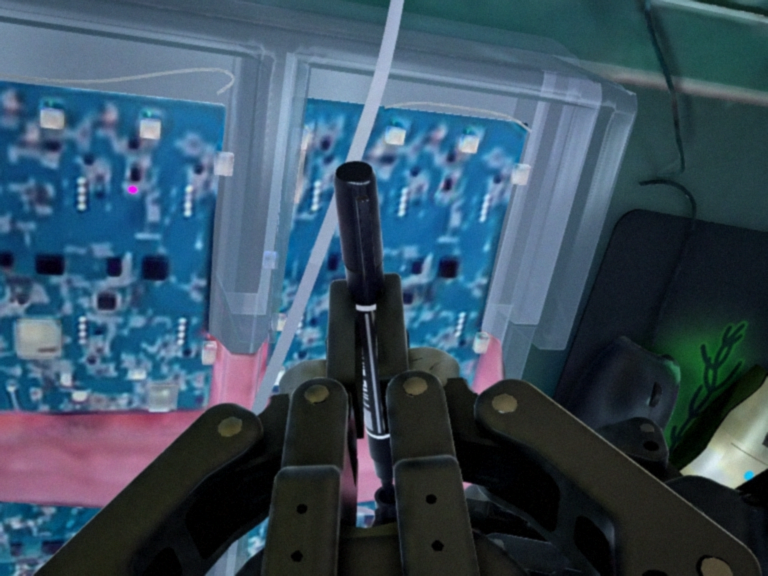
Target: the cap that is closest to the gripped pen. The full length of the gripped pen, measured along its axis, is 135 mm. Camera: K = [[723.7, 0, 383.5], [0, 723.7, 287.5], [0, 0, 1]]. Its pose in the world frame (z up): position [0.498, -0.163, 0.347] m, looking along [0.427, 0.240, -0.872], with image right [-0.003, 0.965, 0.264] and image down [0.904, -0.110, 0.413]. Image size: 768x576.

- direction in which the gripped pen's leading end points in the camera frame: [0.06, 0.73, 0.68]

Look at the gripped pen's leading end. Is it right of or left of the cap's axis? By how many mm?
0 mm
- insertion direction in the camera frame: [0.08, 0.88, 0.48]

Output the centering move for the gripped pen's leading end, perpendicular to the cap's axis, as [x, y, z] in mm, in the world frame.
[0.0, 0.4, 0.2]

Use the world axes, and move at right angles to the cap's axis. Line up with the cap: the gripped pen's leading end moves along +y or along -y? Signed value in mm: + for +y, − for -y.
0
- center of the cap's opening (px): (389, 495)
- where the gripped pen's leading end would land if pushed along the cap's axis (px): (388, 495)
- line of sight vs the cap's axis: 45.5°
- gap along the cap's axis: 1 mm

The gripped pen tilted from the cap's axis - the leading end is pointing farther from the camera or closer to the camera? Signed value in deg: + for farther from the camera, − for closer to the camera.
14.3

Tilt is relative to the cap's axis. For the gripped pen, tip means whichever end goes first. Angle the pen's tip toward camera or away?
toward
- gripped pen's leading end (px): (388, 494)

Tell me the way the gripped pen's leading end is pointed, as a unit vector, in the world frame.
[0.95, 0.14, -0.27]
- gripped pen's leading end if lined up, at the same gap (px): (389, 494)
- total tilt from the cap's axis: 14.3°
